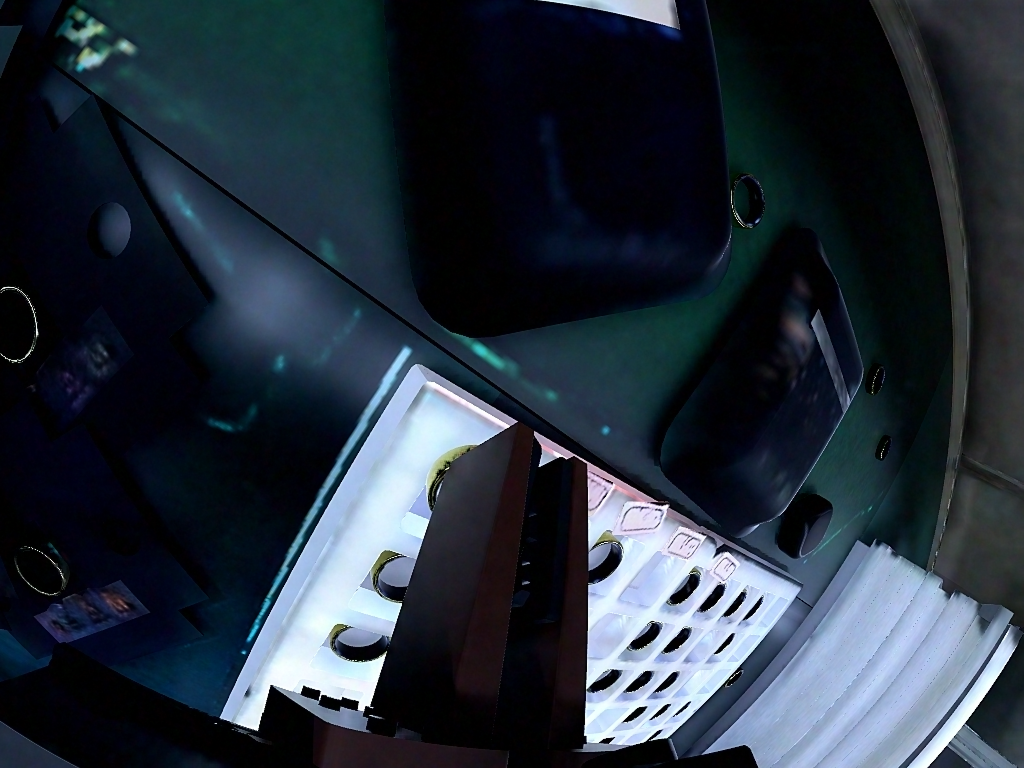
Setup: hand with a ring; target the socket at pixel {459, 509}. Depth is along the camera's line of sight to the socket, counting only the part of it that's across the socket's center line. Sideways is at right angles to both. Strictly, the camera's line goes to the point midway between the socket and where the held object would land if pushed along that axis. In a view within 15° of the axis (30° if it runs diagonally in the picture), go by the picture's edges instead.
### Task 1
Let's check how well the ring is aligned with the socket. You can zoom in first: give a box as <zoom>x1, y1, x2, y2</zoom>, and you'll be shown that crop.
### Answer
<zoom>260, 250, 630, 620</zoom>
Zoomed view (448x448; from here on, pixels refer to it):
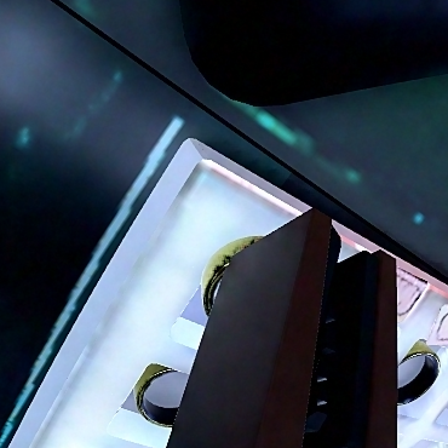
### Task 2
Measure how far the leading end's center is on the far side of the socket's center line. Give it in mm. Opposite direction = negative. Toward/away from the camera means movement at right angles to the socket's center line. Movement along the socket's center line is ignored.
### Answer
-13
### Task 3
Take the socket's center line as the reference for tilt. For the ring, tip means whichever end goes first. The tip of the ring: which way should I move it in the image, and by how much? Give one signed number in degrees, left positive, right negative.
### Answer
10°
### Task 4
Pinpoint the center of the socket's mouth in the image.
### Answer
(241, 313)
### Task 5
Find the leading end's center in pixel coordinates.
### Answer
(253, 279)
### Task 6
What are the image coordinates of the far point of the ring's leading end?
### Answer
(273, 315)
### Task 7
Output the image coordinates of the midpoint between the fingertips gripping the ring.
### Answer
(308, 263)
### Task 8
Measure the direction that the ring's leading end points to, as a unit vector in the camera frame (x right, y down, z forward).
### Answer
[-0.23, -0.40, 0.89]
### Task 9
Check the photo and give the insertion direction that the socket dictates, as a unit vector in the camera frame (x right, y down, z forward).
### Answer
[-0.37, -0.30, 0.88]
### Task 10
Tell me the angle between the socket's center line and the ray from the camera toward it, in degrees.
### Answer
37°
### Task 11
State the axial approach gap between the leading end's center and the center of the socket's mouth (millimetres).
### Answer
9 mm
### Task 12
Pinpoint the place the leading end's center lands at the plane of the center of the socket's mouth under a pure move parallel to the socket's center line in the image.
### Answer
(242, 260)
